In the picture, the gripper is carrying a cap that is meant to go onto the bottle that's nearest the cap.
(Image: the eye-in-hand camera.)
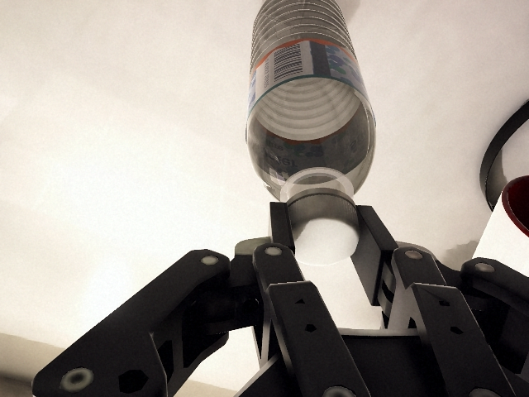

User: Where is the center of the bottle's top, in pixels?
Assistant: (317, 197)
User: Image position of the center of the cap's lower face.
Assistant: (318, 215)
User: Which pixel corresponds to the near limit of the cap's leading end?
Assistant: (315, 187)
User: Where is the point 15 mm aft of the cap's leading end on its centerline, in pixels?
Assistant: (321, 243)
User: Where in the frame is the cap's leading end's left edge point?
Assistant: (281, 218)
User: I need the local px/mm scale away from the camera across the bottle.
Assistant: 1.6
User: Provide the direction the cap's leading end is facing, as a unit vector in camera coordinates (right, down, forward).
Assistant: [0.02, -0.69, 0.72]
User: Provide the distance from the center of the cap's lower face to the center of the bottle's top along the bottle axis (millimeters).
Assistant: 15.0 mm
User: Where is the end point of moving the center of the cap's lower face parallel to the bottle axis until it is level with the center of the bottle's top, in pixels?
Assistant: (316, 189)
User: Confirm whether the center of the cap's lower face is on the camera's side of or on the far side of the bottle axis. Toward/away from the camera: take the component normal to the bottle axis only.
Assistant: camera's side
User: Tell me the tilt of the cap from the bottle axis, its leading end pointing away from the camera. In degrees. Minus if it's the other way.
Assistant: 0.4
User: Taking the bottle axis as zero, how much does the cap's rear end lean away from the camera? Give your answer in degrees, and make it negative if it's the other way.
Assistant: -0.4
